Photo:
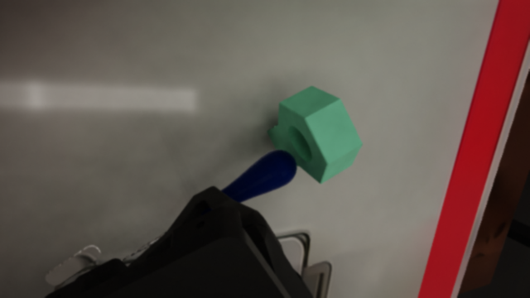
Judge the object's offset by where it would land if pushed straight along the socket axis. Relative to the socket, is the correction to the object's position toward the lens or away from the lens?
Toward the lens
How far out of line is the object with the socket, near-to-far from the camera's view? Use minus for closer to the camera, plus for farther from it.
+10.8 mm
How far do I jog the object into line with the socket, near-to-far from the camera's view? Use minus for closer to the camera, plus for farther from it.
-10.8 mm
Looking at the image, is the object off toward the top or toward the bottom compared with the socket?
It's off toward the bottom of the image.
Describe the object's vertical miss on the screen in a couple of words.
Too far down
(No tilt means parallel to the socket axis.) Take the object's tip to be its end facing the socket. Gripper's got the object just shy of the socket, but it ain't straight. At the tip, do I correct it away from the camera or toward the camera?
Away
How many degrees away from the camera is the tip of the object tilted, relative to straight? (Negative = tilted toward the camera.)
-13°
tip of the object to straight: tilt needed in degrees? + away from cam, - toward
+13°
